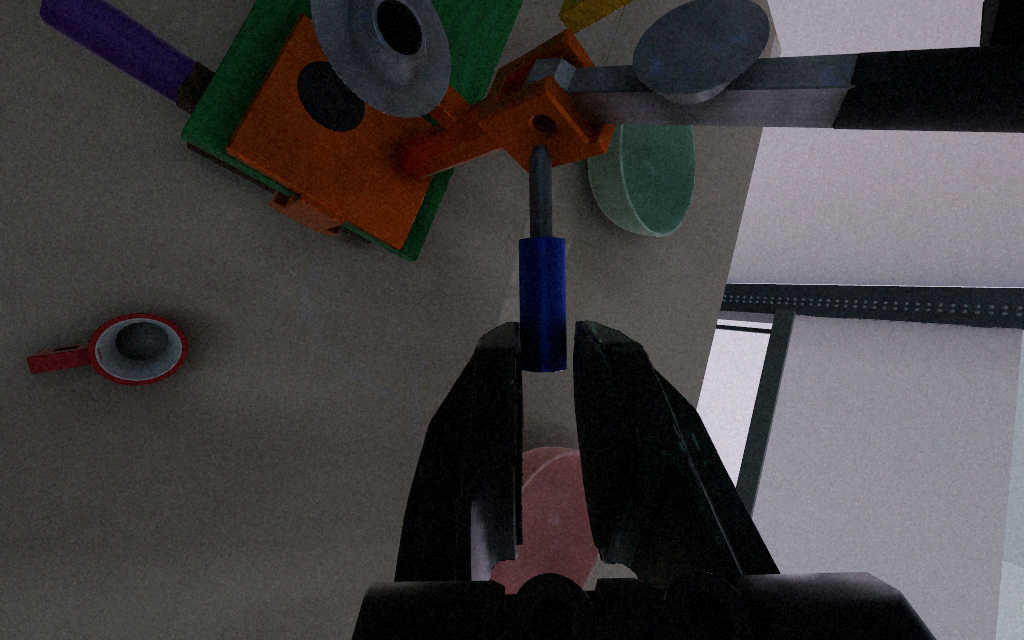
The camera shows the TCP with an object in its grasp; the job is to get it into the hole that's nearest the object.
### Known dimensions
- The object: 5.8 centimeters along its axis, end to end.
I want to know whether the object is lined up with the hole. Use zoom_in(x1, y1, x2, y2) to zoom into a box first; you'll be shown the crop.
zoom_in(440, 90, 620, 270)
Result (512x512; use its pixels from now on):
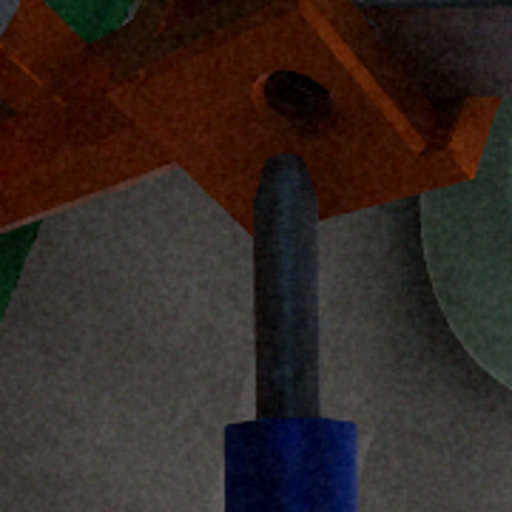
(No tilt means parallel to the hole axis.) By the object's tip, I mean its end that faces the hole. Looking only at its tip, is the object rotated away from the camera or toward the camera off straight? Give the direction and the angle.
Toward the camera, 10°
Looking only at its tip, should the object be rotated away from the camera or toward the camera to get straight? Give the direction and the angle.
Away from the camera, 10°
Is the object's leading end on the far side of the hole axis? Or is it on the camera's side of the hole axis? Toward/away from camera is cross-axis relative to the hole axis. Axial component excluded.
far side
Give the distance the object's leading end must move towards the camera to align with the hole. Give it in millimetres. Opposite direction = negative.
3.6
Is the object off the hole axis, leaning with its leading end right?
no
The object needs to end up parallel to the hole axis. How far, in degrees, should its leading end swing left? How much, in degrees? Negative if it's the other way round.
-22
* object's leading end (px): [284, 159]
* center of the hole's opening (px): [295, 104]
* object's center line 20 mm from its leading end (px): [287, 380]
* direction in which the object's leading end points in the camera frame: [-0.02, -1.00, -0.04]
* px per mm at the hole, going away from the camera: 7.4
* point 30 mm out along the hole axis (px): [180, 403]
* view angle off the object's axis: 69°
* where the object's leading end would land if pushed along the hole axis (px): [295, 132]
